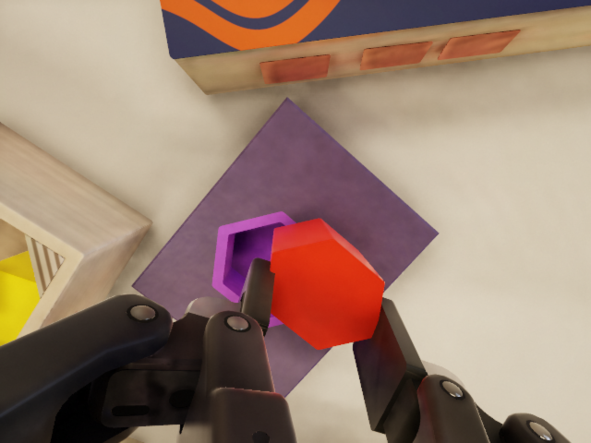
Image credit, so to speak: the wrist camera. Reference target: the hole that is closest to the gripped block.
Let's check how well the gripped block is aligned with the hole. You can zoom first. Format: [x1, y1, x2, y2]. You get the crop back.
[150, 110, 480, 440]
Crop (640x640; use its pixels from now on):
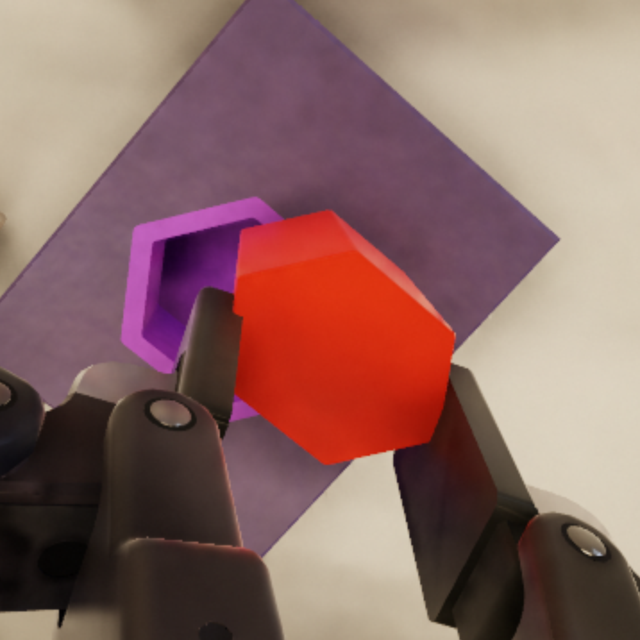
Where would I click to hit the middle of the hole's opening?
x=240, y=312
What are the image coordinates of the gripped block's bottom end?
x=318, y=292
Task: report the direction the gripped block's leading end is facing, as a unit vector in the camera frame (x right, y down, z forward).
[-0.04, -0.17, 0.98]
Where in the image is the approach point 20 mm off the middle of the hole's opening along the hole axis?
x=236, y=345
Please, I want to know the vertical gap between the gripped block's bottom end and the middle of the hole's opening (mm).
2.4
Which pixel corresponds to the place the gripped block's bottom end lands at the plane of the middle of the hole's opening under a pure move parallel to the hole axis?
x=317, y=289
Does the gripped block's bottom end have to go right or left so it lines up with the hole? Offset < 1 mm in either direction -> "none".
left
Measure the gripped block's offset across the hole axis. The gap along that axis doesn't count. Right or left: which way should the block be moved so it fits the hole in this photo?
left
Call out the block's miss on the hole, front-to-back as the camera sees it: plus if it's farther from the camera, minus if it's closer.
-4.2 mm
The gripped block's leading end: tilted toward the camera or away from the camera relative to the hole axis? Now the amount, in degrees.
0.3° away
